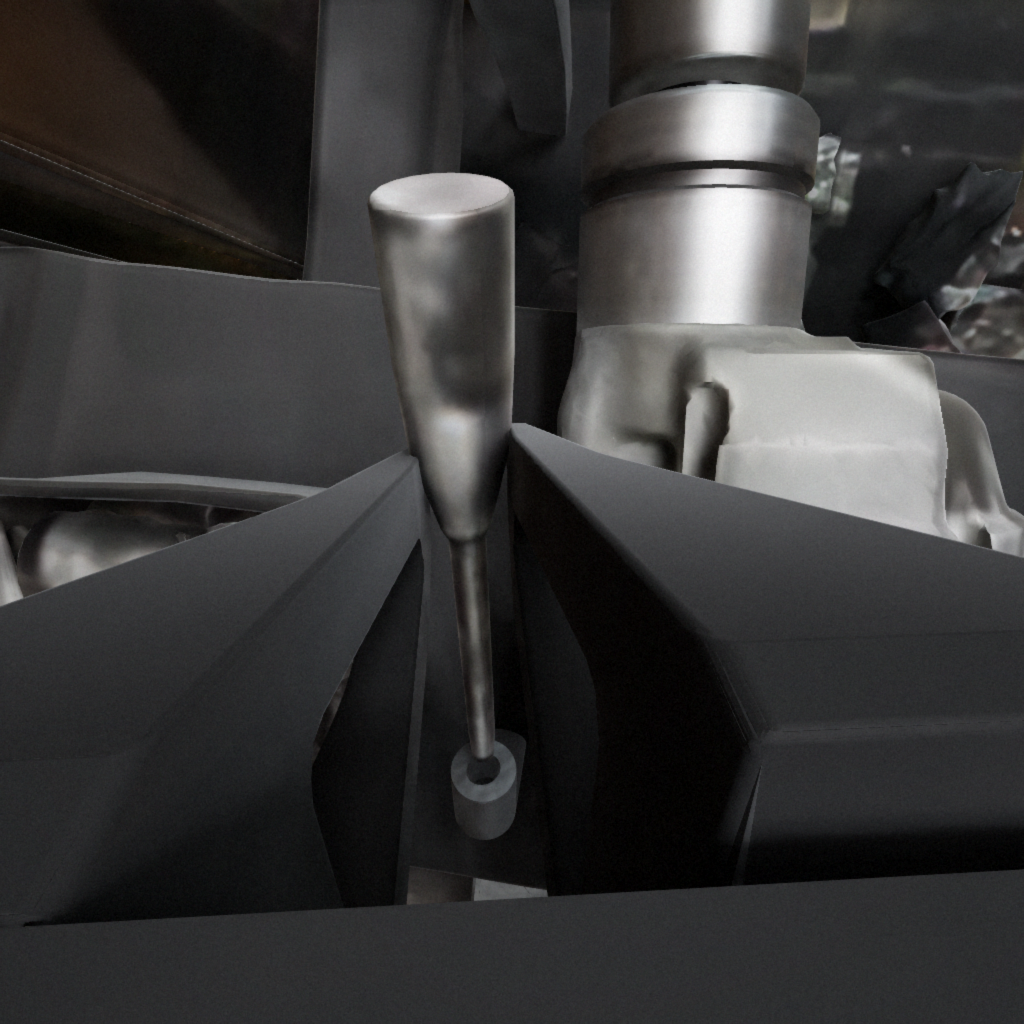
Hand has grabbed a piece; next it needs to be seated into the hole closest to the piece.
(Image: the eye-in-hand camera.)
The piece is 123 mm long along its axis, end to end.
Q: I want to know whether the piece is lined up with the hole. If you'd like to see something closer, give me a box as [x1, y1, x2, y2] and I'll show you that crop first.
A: [420, 680, 570, 830]
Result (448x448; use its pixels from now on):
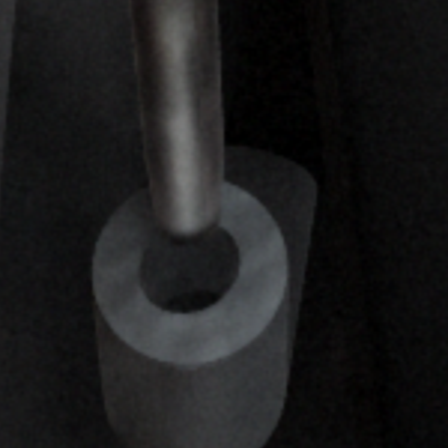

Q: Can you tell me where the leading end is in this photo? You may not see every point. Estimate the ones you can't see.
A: (189, 220)

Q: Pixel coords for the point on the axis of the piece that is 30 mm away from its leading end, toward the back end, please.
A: (176, 15)

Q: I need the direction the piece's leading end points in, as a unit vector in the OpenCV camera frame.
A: [0.00, 0.71, 0.70]

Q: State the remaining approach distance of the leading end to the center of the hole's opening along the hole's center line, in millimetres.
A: 1 mm

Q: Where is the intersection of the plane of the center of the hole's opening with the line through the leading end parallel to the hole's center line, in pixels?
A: (190, 229)

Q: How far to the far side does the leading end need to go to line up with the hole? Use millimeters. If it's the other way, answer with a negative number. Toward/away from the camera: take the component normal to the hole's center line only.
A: -3

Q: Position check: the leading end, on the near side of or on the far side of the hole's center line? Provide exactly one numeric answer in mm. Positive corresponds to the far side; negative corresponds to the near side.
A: +3

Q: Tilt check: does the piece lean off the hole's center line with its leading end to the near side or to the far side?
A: far side

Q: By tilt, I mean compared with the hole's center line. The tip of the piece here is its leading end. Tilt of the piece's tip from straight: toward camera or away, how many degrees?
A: Away, 3°

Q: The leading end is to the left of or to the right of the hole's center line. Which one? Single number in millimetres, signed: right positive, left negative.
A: 0

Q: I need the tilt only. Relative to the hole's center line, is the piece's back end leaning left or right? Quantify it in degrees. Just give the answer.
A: left, 1°
